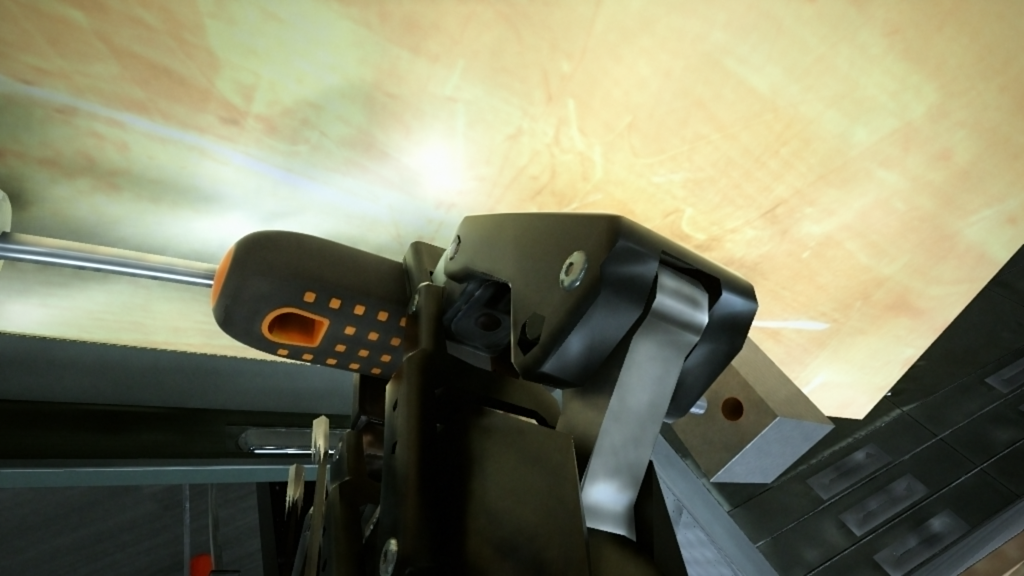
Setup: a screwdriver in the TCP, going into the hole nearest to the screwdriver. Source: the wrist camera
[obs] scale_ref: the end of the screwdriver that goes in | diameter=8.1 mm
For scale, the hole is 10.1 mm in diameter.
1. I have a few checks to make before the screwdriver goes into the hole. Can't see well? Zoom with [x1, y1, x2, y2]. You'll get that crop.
[670, 350, 770, 450]
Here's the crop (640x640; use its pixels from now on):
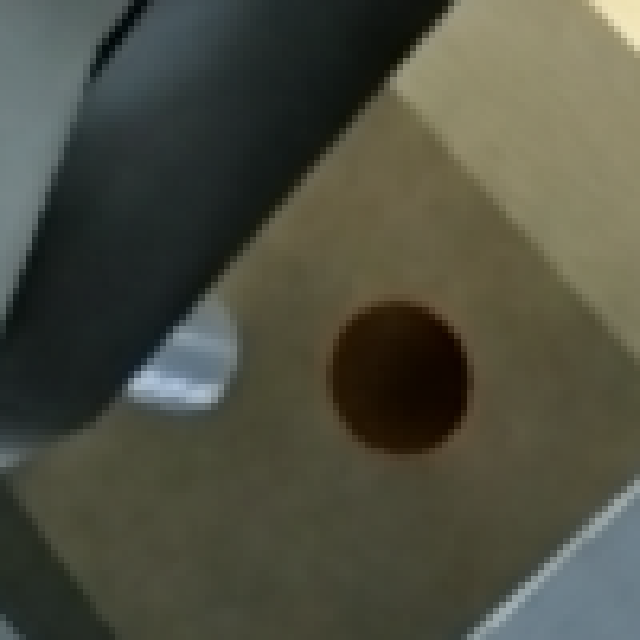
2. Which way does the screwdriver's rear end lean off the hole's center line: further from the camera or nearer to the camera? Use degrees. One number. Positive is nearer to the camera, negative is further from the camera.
-6
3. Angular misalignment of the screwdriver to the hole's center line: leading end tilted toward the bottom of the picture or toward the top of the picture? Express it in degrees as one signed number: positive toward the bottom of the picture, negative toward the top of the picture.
4
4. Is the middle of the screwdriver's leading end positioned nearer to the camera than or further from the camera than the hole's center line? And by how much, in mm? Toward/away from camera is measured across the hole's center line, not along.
further, 2 mm
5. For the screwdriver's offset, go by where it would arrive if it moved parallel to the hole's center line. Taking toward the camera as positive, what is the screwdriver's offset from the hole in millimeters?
-2 mm
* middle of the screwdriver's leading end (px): x=191, y=350
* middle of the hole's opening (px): x=398, y=378
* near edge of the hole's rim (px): x=470, y=390
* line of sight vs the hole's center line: 30°
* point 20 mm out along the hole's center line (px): x=227, y=350
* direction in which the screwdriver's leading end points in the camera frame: [0.82, 0.28, 0.49]
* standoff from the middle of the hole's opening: 21 mm
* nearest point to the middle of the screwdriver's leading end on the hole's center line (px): x=221, y=349
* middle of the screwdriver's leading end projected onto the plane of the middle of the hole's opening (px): x=369, y=379
